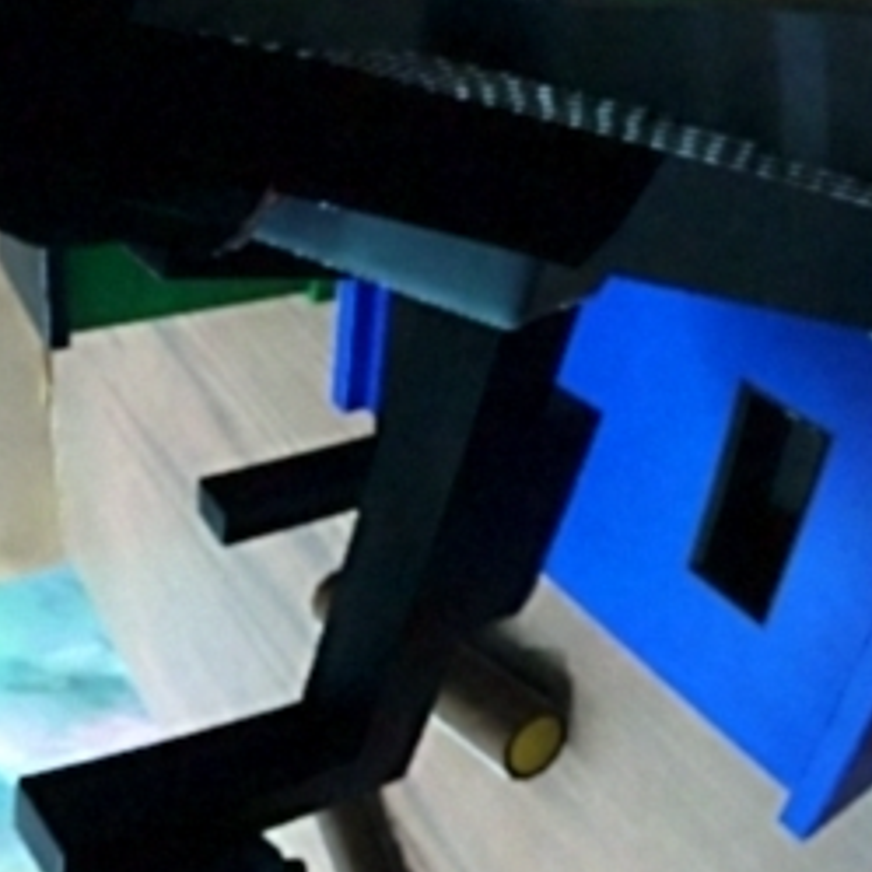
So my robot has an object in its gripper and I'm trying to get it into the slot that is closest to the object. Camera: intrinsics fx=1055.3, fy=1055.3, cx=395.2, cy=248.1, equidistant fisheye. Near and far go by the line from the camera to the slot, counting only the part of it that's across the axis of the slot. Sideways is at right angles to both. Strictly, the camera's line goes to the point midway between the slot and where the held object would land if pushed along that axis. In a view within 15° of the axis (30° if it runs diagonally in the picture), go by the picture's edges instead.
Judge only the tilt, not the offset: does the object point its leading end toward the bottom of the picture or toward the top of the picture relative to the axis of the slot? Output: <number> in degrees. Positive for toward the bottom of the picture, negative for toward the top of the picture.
3
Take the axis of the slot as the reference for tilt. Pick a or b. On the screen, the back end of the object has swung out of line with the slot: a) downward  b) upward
b
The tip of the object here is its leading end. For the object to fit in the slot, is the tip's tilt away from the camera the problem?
Yes
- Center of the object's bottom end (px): (540, 490)
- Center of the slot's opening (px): (754, 508)
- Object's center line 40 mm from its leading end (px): (111, 577)
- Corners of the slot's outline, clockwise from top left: (746, 390), (823, 439), (760, 618), (694, 566)
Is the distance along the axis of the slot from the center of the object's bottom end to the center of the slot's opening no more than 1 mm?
No
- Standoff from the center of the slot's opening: 23.7 mm
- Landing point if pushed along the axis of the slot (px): (724, 423)
